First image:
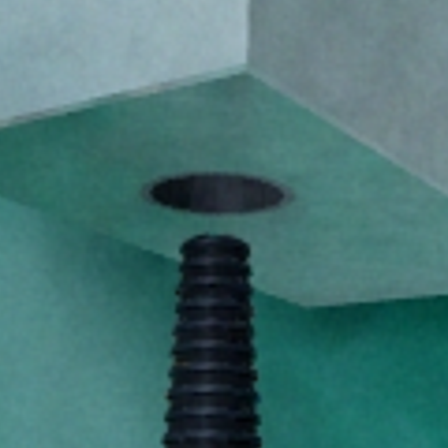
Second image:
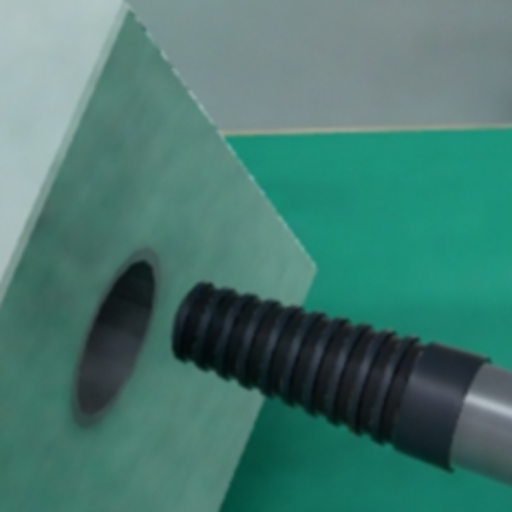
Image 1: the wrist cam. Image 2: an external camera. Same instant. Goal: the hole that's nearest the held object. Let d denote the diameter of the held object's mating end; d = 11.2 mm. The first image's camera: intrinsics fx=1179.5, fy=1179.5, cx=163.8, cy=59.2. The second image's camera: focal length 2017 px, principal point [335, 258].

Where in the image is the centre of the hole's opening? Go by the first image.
[216, 195]
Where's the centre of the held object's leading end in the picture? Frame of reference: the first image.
[215, 240]
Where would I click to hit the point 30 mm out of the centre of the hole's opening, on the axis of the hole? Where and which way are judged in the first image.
[212, 439]
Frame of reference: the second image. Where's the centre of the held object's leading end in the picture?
[183, 318]
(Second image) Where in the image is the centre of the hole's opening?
[117, 337]
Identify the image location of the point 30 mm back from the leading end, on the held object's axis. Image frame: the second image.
[460, 412]
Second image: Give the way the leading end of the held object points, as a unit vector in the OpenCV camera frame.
[-0.92, -0.30, 0.26]
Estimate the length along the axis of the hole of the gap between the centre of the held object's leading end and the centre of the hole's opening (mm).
7.7 mm
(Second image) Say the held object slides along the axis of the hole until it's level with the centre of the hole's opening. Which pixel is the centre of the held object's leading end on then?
[116, 293]
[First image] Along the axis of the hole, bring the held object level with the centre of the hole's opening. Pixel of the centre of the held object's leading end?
[216, 179]
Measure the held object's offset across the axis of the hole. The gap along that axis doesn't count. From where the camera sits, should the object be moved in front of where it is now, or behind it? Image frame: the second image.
behind
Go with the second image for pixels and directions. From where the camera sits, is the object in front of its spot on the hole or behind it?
in front
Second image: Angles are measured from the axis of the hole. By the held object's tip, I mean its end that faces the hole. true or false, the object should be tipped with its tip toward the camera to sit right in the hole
true
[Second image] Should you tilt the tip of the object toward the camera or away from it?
toward
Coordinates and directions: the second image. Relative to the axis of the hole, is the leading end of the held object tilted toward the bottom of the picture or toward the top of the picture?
Down
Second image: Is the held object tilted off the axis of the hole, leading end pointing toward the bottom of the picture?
Yes
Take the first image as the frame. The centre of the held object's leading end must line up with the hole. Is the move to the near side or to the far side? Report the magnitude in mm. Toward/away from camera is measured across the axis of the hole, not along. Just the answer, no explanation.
Far side, 6.8 mm
